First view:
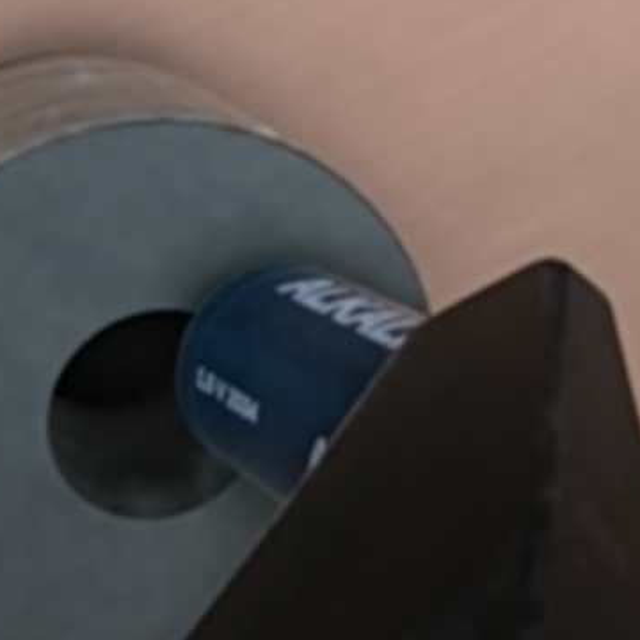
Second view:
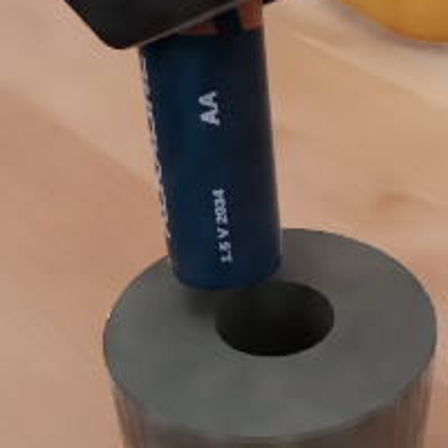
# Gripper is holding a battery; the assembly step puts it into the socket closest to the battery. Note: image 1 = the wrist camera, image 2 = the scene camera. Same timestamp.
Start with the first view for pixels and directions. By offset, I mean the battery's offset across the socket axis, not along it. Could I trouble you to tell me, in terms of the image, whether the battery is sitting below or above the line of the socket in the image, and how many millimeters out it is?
Above, 4.0 mm
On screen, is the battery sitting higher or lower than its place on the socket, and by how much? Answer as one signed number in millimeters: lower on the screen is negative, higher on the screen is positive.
+4.0 mm
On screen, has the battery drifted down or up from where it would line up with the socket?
Up
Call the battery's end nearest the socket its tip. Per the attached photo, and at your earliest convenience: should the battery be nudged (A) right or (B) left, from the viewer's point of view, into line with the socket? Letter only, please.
B
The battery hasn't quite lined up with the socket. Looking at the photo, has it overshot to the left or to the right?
It has overshot to the right.
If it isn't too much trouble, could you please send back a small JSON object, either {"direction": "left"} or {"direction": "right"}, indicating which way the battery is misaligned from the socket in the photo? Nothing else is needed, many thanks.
{"direction": "right"}
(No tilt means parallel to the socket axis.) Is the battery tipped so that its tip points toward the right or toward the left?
Its tip points toward the left.
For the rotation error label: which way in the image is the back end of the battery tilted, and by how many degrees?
Right, 12°
